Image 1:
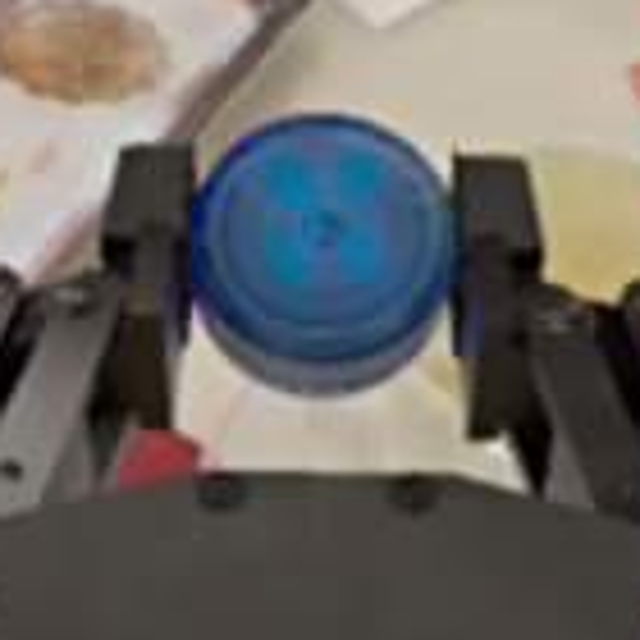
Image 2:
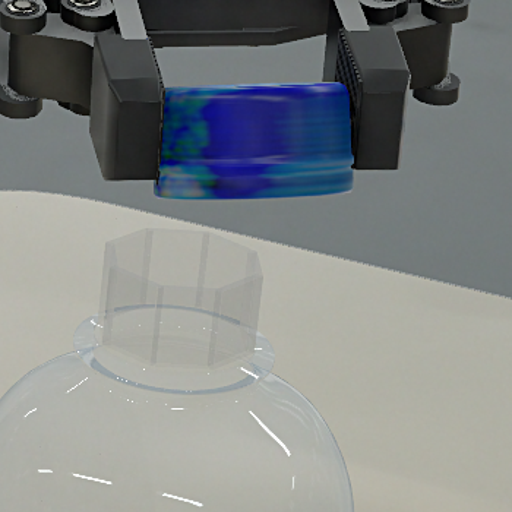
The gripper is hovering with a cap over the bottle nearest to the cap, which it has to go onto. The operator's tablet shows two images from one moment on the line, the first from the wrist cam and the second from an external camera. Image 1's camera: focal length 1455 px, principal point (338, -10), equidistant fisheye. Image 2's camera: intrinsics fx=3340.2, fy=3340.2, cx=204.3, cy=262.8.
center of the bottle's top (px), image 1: (399, 347)
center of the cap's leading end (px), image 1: (319, 278)
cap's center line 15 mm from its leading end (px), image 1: (323, 235)
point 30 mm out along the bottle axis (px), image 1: (396, 191)
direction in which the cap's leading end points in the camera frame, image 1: [-0.04, 0.51, 0.86]
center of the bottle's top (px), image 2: (183, 259)
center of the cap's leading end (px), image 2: (253, 194)
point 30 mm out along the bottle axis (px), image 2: (202, 81)
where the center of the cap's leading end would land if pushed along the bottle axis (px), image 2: (245, 266)
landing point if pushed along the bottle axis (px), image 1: (324, 337)
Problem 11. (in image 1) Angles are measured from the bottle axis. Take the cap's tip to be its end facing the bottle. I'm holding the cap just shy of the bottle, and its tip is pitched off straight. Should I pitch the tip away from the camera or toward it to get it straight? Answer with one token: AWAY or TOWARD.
TOWARD
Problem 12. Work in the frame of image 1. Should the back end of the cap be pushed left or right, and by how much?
Left, 4°
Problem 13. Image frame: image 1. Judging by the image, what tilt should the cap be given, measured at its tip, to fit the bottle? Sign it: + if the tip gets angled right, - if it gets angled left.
4°
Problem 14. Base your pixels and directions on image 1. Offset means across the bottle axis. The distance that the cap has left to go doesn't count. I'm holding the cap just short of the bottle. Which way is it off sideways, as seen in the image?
Left.
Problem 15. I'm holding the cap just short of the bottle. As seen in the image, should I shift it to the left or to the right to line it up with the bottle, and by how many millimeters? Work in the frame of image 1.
To the right, 9.6 mm
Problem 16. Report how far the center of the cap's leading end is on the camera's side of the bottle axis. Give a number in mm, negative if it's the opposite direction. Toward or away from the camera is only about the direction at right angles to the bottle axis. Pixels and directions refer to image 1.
-2.2
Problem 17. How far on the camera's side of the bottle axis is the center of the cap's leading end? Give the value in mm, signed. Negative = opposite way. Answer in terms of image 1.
-2.2
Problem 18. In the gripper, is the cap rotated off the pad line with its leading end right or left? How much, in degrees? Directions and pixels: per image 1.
0°
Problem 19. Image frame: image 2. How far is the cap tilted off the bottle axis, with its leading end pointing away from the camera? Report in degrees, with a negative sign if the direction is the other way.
-19
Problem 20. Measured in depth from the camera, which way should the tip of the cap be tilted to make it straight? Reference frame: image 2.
Away from the camera
